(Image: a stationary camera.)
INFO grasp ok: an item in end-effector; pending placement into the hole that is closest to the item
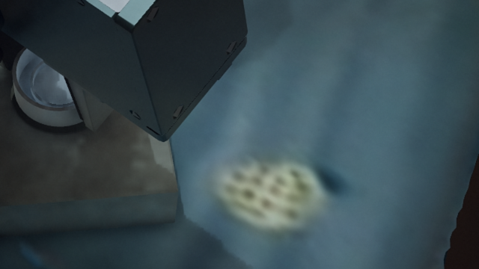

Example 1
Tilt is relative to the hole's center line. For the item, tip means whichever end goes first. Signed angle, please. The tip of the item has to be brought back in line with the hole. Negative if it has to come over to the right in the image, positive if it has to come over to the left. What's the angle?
4°
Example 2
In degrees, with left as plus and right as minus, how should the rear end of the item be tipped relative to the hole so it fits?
-4°
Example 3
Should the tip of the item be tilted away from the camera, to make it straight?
No
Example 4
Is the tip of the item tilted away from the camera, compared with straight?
Yes
